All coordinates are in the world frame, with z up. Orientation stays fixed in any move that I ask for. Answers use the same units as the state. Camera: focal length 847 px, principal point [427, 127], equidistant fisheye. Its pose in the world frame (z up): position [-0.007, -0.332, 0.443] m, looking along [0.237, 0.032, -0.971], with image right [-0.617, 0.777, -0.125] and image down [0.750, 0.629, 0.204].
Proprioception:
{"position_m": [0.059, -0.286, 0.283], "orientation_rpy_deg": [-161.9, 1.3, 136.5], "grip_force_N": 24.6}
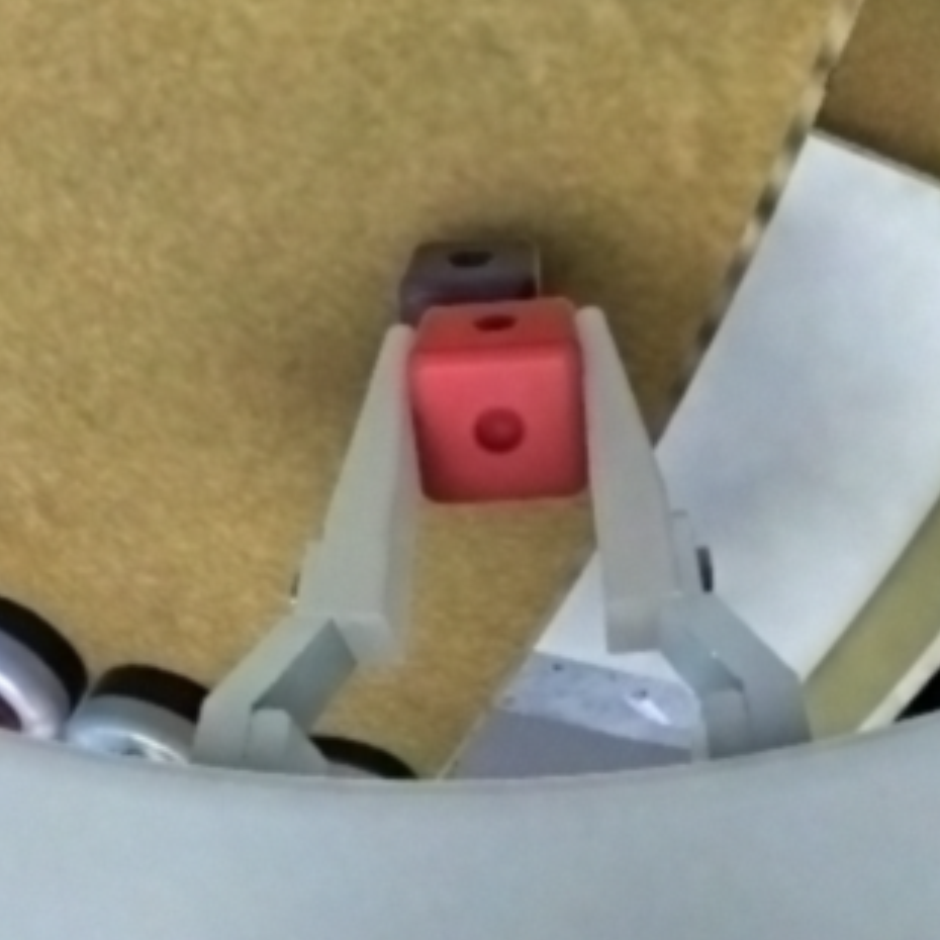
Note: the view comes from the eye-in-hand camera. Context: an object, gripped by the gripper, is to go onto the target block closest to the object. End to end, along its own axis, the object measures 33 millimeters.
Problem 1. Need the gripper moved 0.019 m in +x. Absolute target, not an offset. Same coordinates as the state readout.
[0.078, -0.286, 0.283]
